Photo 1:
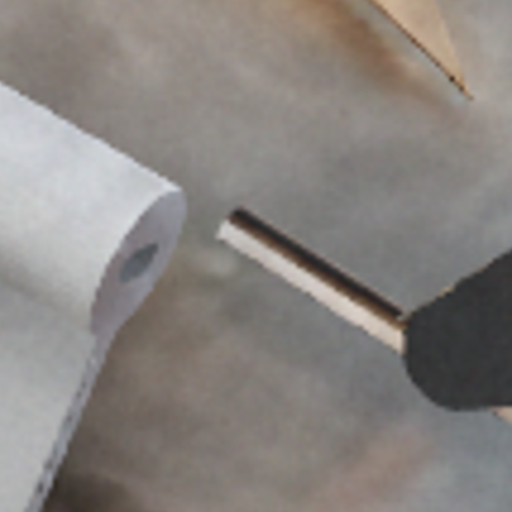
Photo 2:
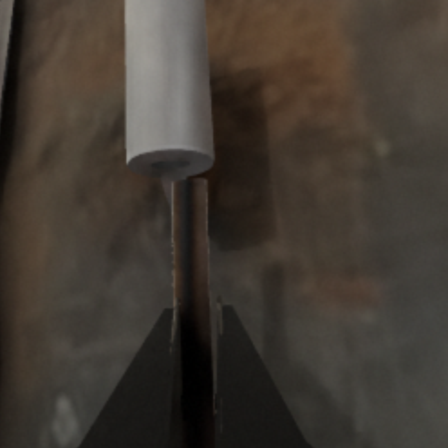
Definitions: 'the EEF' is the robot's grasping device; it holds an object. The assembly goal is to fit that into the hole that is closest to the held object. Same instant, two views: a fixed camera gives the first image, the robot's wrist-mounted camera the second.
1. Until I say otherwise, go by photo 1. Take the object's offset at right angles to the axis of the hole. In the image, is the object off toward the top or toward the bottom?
Top
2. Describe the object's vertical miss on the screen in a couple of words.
Too far up
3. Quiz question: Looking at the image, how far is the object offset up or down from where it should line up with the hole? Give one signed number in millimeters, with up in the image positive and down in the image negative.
+6.1 mm
